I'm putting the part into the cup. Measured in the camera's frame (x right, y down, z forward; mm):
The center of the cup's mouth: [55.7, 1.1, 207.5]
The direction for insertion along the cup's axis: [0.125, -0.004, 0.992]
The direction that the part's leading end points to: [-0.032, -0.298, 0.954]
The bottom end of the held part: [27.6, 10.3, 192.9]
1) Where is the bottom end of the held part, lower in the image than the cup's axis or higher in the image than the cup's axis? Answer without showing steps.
Lower

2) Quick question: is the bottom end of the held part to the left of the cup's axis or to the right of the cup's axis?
Left

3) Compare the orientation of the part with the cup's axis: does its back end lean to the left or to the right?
Right

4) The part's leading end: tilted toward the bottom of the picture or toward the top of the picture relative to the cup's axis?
Up
